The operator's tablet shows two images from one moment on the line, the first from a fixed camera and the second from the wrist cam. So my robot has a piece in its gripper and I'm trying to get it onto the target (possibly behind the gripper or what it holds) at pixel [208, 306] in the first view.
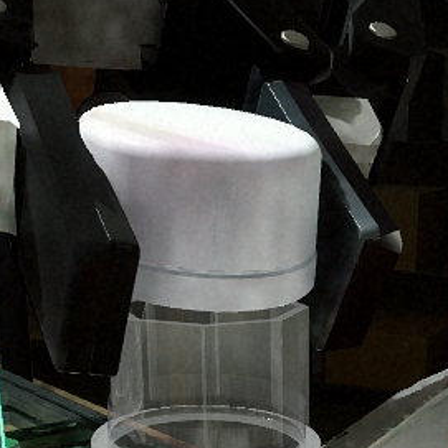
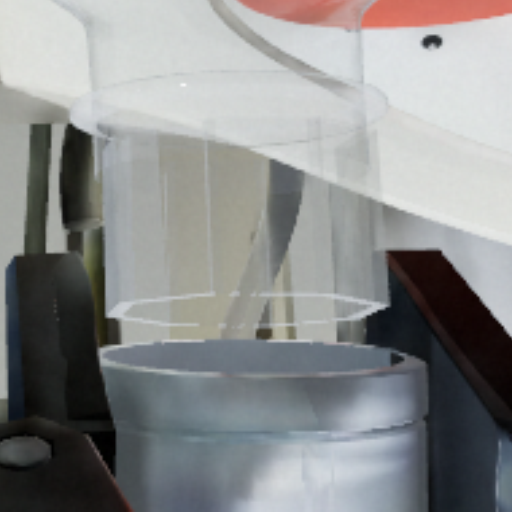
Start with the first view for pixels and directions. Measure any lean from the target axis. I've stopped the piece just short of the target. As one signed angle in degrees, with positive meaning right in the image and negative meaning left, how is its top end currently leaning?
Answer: 5°
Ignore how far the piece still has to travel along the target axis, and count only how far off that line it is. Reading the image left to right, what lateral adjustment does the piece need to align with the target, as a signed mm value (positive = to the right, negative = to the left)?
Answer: +1.4 mm
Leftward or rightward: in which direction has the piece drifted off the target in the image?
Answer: Leftward
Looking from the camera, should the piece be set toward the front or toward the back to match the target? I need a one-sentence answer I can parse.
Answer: It should be set toward the front.
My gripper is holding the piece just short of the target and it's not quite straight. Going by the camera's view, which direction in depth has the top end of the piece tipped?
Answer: Toward the camera
